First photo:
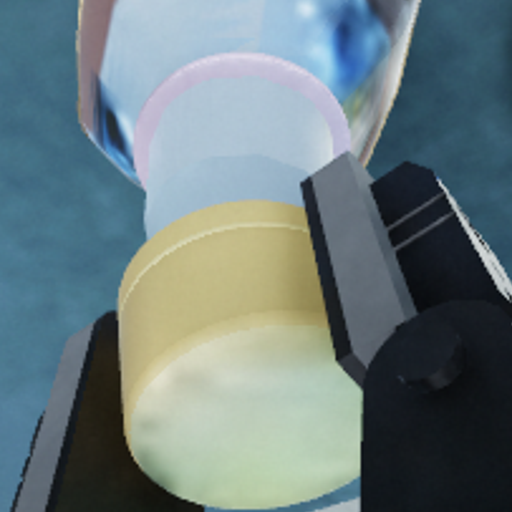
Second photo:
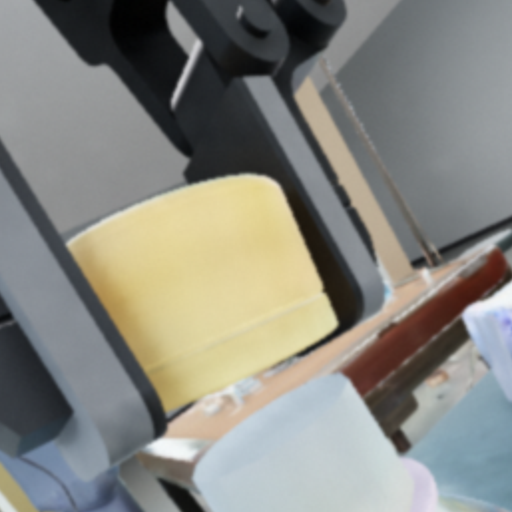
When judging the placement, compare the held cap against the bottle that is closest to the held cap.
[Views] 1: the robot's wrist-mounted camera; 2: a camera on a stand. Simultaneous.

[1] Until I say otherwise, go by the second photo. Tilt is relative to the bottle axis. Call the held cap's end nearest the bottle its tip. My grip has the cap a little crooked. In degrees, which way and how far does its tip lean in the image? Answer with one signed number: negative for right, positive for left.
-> 8°
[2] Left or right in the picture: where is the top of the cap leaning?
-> Right
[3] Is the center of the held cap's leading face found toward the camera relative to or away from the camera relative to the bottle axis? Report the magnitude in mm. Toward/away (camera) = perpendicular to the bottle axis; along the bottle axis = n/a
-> Toward, 3 mm
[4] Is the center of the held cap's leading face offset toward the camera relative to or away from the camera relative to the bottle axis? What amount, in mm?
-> Toward, 3 mm
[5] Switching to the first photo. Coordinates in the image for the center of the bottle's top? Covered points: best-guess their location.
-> (241, 235)
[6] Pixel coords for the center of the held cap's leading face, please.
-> (242, 299)
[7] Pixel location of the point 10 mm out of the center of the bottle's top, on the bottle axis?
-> (241, 285)
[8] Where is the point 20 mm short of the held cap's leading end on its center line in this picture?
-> (266, 422)
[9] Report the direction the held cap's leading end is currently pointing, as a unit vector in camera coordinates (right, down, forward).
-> [-0.10, -0.59, 0.80]
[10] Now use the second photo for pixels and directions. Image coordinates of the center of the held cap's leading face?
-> (233, 370)
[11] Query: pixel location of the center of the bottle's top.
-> (270, 423)
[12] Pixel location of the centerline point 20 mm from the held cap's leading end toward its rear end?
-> (168, 233)
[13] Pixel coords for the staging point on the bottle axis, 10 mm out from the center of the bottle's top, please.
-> (232, 367)
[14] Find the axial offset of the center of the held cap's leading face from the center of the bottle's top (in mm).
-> 10 mm
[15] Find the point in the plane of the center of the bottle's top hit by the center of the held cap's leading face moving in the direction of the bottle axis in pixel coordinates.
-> (270, 427)
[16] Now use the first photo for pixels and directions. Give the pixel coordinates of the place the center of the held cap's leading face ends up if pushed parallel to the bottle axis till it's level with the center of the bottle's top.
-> (243, 250)
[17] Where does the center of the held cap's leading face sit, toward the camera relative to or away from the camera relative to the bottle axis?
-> Away
